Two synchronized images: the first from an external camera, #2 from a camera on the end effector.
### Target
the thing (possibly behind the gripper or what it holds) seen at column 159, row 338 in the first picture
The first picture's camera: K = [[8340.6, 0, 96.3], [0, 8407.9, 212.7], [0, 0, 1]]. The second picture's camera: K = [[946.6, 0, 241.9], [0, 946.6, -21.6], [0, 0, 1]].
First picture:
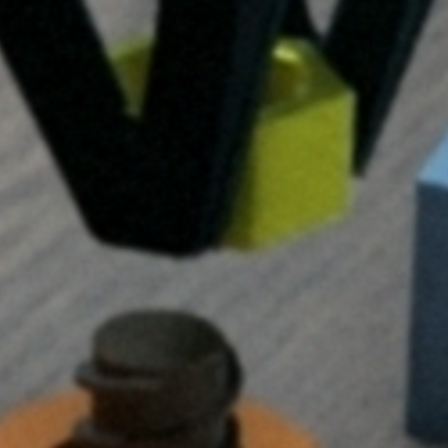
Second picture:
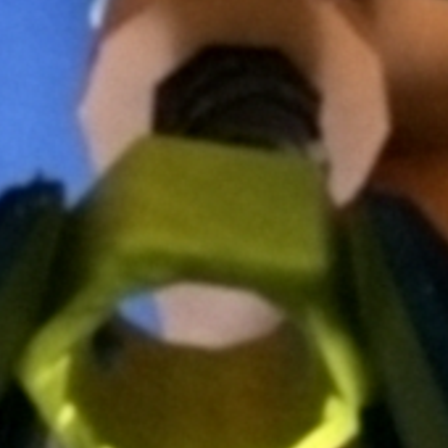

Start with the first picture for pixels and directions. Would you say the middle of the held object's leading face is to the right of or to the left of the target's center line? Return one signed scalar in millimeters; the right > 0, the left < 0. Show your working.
Leading end at (207, 201), target at (159, 338)
Gap along the axis ≈ 16.5 mm
Pushed straight on, it lands at (203, 326)
Its miss has a component of 42.9 px to the right
Scale that way ≈ 8.41 px/mm
Offset = 42.9 / 8.41 = 5.1 mm
=> 5.1

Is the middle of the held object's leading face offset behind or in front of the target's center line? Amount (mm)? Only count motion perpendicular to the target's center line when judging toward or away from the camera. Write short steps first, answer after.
The first picture: leading end at (207, 201), target at (159, 338)
The second picture: leading end at (206, 261), target at (249, 187)
Let g be the gap along the axis, d the offset away from the first picture's camera, and s the offset to the right in the first picture
s ≈ 5.1 mm
In the first picture it looks 16.2 mm out along the axis: 0.89 g + 0.46 d = 16.2
In the second picture it looks -5.2 mm across the axis (right is positive): -0.89 d - 0.46 s = -5.2
Solving: g = 16.5 mm, d = 3.2 mm
=> Behind, 3.2 mm

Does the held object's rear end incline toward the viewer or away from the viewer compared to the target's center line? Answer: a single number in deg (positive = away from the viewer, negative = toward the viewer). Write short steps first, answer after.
If it were straight, the held object would be seen about 64° from end-on
It's seen about 68° from end-on
Its rear end leans 68 - 64 = 4° away from the viewer, so its leading end points toward the viewer
=> 4
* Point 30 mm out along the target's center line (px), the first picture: (167, 108)
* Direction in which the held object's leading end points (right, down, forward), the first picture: [-0.02, 0.93, 0.37]
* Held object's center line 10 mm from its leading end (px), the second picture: (201, 335)
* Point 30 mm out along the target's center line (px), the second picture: (269, 378)
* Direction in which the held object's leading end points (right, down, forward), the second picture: [0.01, -0.42, 0.91]
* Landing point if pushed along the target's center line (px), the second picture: (203, 170)
